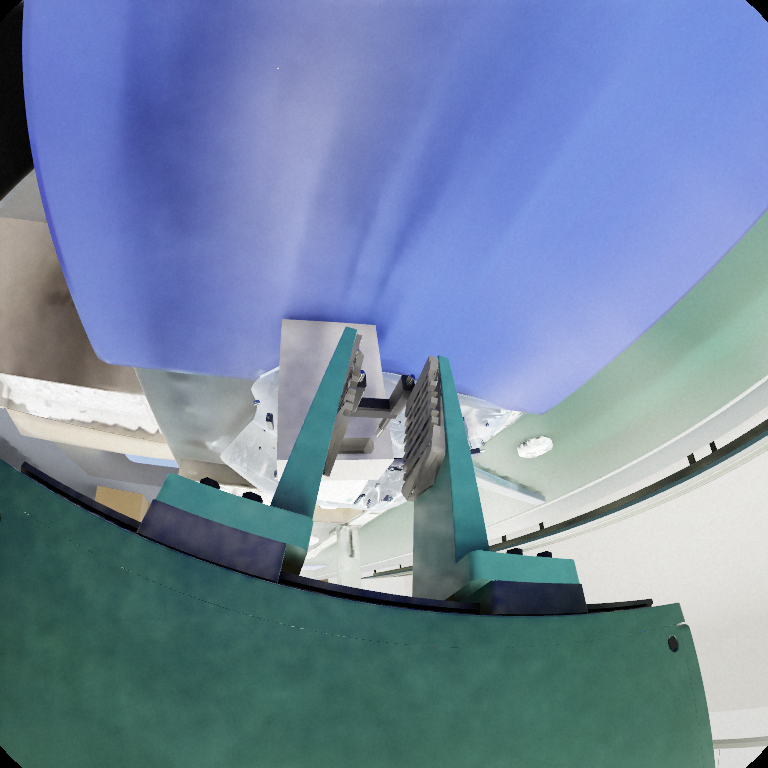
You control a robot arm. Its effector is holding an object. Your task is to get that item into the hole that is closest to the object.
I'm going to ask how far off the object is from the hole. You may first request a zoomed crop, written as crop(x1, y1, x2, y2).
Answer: crop(280, 360, 400, 480)
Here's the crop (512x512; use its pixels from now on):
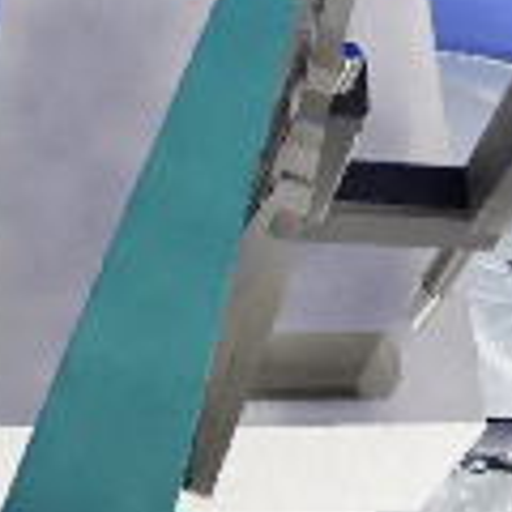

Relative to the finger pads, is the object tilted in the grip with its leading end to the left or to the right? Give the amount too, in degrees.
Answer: 0°

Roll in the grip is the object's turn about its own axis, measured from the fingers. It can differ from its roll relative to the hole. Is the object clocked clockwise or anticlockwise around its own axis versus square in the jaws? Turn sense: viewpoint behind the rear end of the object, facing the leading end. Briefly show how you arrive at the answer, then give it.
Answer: Across its leading end, its midline runs from [233, 310] to [433, 319]
Square in the fingers, that would run from [235, 287] to [433, 341]
So it's rolled about 14° anticlockwise
Final answer: Anticlockwise

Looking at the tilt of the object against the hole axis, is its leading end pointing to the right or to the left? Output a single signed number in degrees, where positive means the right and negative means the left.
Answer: 0

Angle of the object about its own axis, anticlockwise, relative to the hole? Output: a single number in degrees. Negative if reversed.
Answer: -2

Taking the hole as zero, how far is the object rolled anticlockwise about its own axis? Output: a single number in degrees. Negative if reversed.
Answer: -2

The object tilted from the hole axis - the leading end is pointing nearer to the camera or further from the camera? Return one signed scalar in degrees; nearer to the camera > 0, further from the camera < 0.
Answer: +1

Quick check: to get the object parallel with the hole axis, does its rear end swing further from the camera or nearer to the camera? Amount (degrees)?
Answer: Nearer, 1°
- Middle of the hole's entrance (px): [287, 365]
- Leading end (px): [334, 315]
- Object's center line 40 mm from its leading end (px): [430, 119]
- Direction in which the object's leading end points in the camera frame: [-0.27, 0.54, 0.80]
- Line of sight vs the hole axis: 25°
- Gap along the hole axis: 16.4 mm
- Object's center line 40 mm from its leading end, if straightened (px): [423, 126]
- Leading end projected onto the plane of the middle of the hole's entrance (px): [308, 371]
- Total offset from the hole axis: 2.5 mm
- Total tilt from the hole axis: 2°
